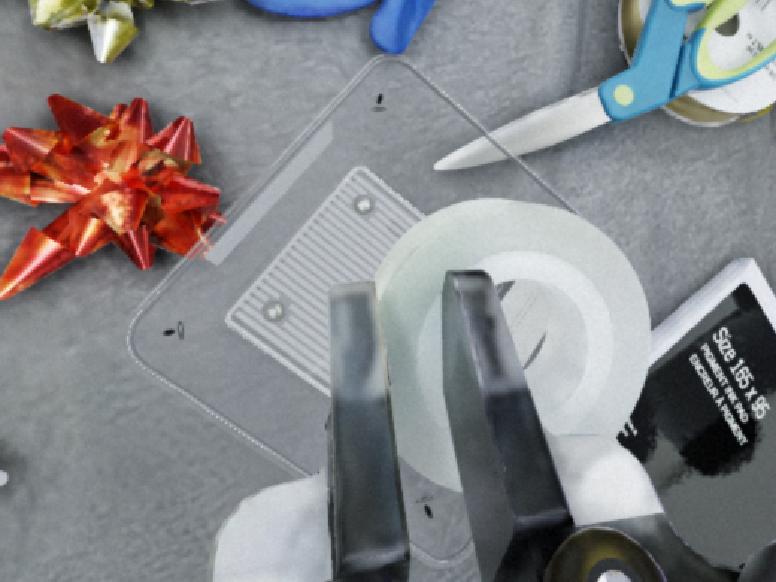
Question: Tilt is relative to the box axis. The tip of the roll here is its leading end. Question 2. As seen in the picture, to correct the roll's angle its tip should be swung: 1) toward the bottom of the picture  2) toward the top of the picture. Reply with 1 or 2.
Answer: 1
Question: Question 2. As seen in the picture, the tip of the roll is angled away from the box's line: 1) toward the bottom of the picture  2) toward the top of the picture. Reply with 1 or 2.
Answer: 2
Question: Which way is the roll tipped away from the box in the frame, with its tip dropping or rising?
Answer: rising
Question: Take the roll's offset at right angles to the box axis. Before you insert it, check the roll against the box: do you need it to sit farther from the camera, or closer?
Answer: Closer
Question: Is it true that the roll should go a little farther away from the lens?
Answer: No
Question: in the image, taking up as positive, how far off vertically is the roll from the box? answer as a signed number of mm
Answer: -4.3 mm
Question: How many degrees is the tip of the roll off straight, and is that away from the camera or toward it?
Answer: 4°, away from the camera
